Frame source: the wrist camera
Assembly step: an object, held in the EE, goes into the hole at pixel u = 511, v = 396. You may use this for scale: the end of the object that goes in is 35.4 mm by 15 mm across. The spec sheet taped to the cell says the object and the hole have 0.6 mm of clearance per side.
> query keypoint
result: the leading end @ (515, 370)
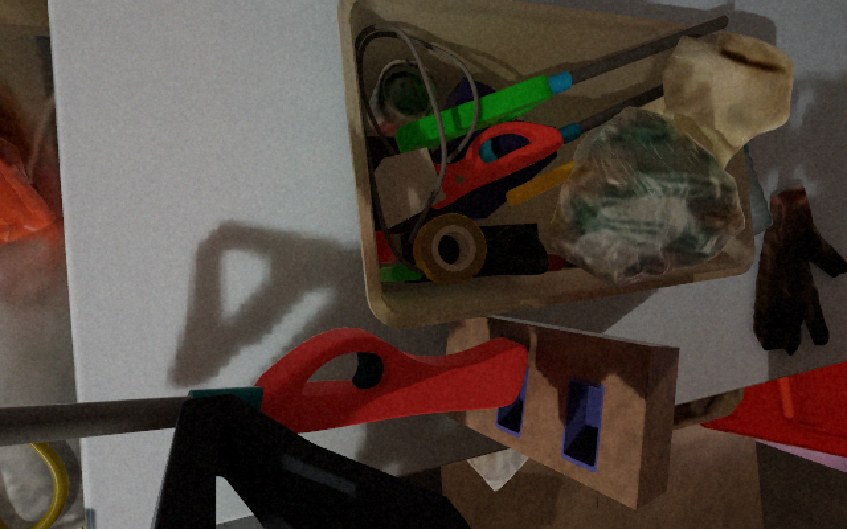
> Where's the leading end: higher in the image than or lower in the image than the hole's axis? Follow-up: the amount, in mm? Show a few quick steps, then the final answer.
Leading end at (515, 370), hole at (511, 396)
Gap along the axis ≈ 0.2 mm
Pushed straight in, it lands at (515, 370)
Its miss has a component of 26.3 px up in the image
Scale that way ≈ 1.82 px/mm
Offset = 26.3 / 1.82 = 14.5 mm
So: Higher, 14.5 mm
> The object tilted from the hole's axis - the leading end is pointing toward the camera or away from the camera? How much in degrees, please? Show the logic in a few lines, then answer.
If it were straight, the object would be seen about 36° from end-on
It's seen about 36° from end-on
Its back end leans 36 - 36 = 0°
So: 0 degrees
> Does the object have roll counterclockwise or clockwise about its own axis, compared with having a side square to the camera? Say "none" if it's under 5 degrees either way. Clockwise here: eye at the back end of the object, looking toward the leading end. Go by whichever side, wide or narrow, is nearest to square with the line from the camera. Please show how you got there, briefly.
Across its leading end, its midline runs from (511, 387) to (519, 352)
Square to the camera, that would run from (517, 388) to (513, 351)
So it's rolled about 24° clockwise
So: Clockwise
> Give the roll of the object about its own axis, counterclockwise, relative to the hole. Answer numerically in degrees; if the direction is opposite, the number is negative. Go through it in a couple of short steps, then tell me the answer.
Across its leading end, its midline runs from (511, 387) to (519, 352)
Matched to the hole, that would run from (513, 388) to (517, 352)
So it's rolled about 7° clockwise
So: -7
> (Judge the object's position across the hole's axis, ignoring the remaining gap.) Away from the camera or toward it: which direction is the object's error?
Toward the camera.
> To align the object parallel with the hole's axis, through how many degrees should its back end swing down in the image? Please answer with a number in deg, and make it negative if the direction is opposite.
-1
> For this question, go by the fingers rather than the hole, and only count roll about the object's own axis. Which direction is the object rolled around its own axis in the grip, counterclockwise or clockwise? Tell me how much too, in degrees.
Counterclockwise, 18 degrees
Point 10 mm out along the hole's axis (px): (500, 397)
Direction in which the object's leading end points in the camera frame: [0.76, 0.14, 0.64]
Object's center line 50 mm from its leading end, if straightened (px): (454, 372)
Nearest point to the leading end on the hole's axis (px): (511, 396)
